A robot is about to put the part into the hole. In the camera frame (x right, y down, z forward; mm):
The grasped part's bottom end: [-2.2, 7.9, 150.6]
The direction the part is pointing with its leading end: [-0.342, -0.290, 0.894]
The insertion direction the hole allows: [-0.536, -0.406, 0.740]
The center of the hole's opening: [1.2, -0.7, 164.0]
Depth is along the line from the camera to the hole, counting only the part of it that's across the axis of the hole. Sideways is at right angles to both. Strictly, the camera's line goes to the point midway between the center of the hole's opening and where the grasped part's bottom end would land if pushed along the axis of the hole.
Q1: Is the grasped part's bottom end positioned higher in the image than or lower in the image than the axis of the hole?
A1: lower
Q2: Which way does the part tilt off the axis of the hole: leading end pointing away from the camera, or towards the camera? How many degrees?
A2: away, 16°
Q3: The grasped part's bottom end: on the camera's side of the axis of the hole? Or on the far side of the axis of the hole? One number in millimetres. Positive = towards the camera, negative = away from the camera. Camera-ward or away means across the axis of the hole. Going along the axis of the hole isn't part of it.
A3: 6.9
